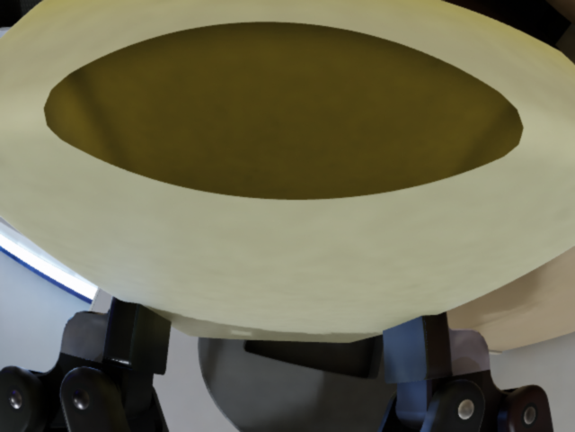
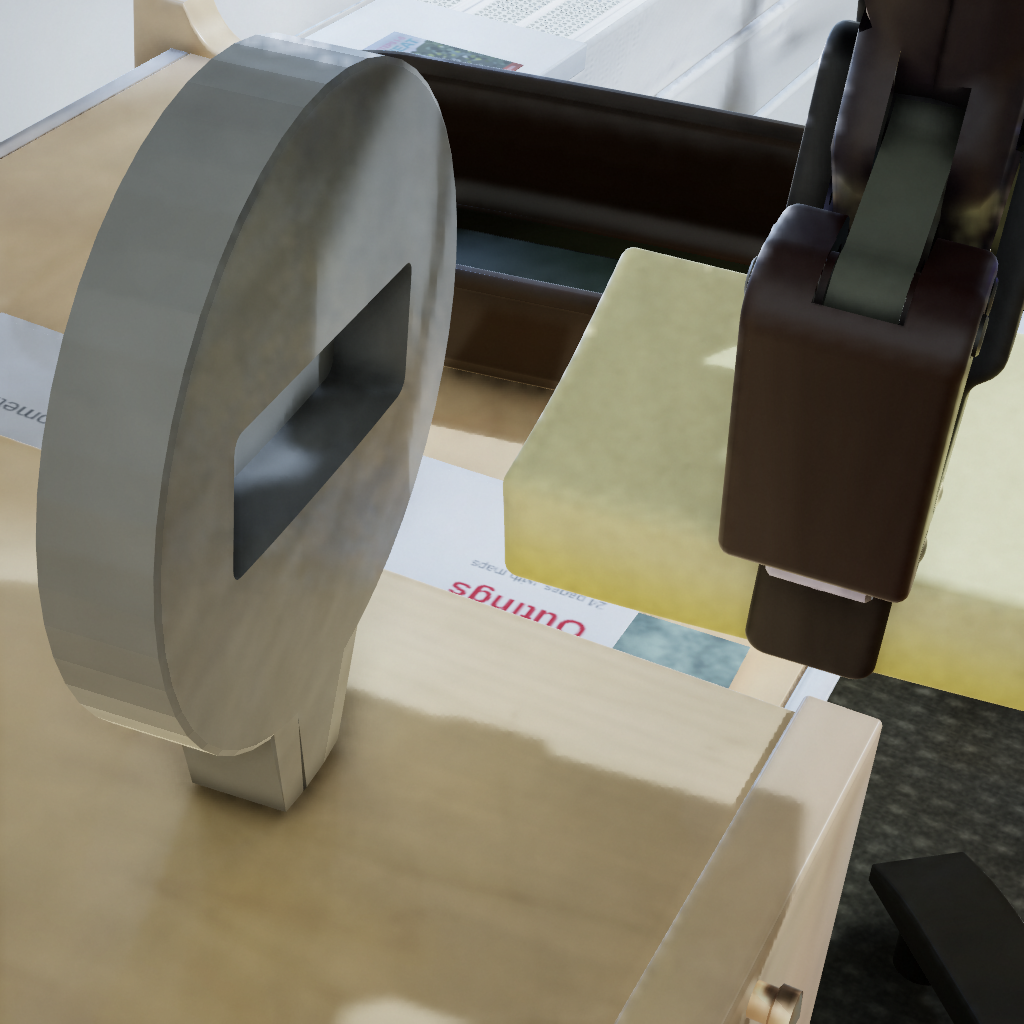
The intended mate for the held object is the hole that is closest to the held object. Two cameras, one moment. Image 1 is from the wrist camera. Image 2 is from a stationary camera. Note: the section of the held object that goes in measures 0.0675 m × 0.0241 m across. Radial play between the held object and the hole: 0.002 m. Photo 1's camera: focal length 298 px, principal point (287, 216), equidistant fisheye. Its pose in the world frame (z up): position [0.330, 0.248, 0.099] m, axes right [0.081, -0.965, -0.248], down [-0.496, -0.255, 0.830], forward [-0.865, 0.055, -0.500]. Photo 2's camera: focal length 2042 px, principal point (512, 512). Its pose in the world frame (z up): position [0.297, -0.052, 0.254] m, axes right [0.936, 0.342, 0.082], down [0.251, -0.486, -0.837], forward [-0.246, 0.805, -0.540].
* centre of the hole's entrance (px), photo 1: (317, 341)
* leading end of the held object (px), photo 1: (270, 313)
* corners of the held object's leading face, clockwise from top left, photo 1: (192, 281), (349, 288), (351, 342), (186, 335)
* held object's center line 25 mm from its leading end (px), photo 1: (272, 300)
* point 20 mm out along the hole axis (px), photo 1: (325, 337)
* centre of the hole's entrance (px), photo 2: (328, 413)
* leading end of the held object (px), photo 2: (563, 402)
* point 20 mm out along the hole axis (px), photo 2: (436, 442)
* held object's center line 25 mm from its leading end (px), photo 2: (698, 434)
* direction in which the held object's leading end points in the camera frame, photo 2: [-0.94, -0.24, 0.26]
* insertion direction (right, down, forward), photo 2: [-0.94, -0.25, 0.25]
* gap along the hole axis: 33.8 mm
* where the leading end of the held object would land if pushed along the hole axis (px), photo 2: (387, 357)
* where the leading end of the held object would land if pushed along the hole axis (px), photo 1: (268, 326)

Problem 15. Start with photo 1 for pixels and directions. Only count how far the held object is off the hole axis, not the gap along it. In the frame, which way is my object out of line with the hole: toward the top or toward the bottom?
top

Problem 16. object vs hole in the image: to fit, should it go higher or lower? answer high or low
low

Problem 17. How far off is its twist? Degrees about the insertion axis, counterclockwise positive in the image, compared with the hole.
+13

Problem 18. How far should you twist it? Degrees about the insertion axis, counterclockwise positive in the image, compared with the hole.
-13

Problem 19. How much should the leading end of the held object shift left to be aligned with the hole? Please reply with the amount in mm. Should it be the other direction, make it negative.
-24.7

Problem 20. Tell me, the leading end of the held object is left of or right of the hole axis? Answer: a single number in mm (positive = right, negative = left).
-24.7

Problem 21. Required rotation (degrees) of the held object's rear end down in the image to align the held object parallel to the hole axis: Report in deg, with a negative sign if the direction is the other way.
-1

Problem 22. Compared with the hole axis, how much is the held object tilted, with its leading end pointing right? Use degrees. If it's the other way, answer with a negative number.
0
